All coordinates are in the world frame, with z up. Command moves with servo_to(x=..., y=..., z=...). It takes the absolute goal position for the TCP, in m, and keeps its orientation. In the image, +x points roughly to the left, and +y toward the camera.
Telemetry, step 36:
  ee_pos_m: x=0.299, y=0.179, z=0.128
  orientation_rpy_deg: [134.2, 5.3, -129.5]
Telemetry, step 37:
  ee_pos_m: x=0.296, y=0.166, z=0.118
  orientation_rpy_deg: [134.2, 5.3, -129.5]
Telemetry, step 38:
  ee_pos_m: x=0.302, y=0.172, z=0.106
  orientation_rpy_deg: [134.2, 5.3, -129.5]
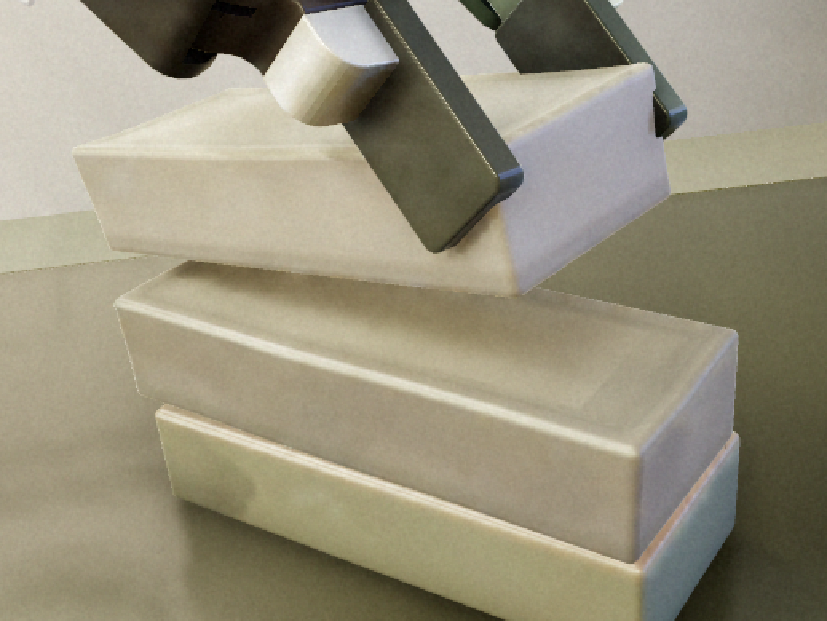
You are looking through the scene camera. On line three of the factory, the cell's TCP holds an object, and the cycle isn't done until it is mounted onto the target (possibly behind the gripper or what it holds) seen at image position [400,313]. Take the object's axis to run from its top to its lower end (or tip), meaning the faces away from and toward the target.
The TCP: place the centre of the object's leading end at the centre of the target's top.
servo_to(x=0.294, y=0.181, z=0.090)
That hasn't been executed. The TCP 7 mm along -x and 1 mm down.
servo_to(x=0.295, y=0.172, z=0.105)
